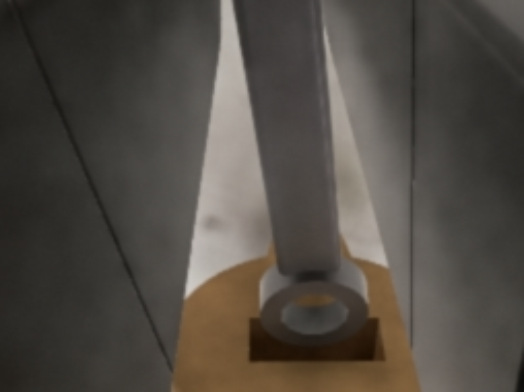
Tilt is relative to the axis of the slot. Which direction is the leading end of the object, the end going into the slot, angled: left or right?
right

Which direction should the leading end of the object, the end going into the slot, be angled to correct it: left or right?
left

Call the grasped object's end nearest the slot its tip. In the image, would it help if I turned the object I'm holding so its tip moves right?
No

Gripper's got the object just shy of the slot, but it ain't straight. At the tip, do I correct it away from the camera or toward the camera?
Toward
